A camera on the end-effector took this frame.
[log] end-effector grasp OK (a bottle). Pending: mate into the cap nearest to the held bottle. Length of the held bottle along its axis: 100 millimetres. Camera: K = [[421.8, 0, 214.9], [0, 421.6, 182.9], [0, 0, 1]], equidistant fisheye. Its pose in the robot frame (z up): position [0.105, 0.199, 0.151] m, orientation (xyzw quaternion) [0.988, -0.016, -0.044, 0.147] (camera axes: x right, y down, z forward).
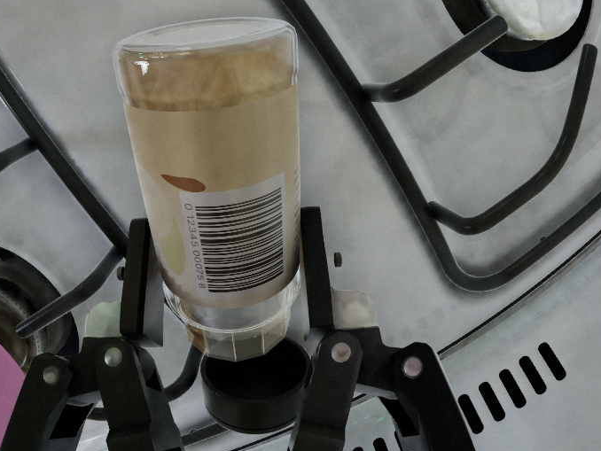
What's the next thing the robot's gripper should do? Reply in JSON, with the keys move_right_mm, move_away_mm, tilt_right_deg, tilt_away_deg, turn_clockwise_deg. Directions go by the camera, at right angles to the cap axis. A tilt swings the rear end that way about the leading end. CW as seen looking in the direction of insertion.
{"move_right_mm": 6.6, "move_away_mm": 2.2, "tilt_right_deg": 2, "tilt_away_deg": 13, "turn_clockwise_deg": 0}
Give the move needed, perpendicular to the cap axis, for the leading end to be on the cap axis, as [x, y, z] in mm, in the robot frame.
[6.5, 0.1, -2.5]
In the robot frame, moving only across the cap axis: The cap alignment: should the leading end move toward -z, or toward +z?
-z
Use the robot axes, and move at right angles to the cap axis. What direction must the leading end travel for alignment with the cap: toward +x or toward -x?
+x
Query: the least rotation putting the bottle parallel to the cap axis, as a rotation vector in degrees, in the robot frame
[-13, 0, -2]
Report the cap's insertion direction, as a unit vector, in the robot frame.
[0.02, -1.00, 0.00]
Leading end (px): (236, 319)
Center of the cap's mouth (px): (255, 363)
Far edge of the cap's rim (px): (254, 333)
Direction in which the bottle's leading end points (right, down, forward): [0.11, 0.87, 0.49]
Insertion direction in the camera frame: [0.06, 0.96, 0.29]
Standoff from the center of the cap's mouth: 23.9 mm
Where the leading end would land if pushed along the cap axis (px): (239, 368)
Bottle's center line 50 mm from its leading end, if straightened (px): (229, 187)
